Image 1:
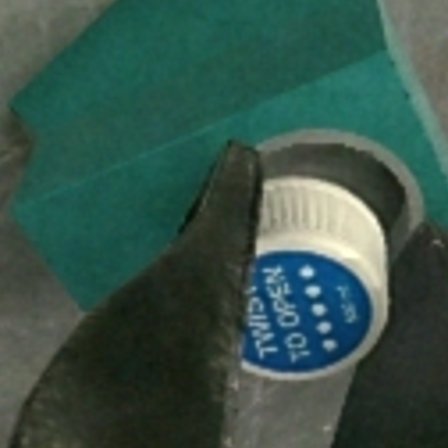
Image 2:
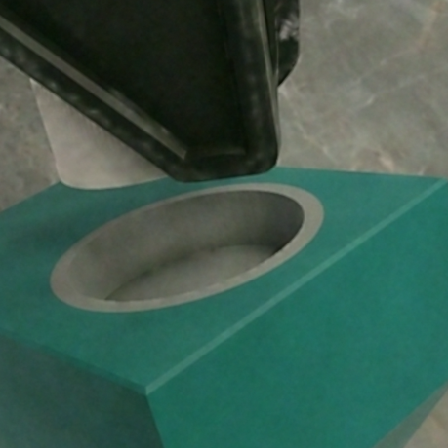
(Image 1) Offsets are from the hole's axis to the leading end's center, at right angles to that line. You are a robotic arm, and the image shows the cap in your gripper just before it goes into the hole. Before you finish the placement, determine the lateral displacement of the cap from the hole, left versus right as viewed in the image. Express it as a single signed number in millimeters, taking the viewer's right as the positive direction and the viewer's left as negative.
-4.2 mm

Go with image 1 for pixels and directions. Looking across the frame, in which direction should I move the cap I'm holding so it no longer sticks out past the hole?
To the right.

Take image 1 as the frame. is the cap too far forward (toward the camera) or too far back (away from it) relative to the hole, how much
too far forward, 2.5 mm

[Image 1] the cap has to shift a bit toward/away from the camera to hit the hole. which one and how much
away, 2.5 mm

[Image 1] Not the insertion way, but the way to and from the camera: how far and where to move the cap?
2.5 mm farther from the camera
